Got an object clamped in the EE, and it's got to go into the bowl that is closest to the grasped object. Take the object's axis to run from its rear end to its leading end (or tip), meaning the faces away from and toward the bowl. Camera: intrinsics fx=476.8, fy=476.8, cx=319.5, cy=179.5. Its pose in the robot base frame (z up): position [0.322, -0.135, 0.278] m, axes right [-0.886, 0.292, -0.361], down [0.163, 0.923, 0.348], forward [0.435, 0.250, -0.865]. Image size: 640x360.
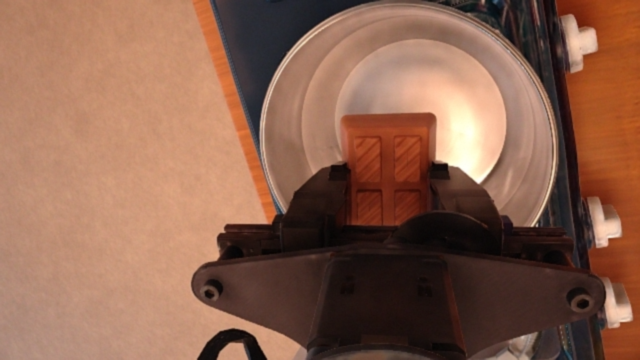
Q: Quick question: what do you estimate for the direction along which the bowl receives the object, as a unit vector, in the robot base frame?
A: [0.00, 0.00, -1.00]
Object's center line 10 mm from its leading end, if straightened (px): [382, 207]
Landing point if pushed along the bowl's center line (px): [392, 190]
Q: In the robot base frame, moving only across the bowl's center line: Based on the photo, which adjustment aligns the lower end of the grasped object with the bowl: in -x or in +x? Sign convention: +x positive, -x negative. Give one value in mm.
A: -3.5
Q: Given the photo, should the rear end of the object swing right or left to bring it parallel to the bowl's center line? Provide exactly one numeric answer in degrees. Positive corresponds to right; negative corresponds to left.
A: -13
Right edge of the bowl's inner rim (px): [549, 177]
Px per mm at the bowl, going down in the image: 2.4
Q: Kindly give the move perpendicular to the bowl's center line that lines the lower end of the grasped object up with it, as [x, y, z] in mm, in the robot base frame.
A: [-3.5, -13.2, 0.0]
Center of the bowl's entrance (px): [392, 158]
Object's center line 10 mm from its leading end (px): [388, 208]
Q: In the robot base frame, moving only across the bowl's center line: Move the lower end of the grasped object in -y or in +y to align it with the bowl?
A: -y
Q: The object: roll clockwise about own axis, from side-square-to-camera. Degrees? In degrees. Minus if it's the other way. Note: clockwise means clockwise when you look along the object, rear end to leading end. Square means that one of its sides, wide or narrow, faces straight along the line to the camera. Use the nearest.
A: -1
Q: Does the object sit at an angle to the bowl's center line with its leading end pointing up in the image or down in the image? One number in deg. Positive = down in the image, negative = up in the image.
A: -2
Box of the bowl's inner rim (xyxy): [265, 8, 549, 281]
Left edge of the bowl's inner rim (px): [264, 142]
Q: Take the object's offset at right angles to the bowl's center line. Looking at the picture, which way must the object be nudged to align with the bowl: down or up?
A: Up
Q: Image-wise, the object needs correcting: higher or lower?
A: Higher
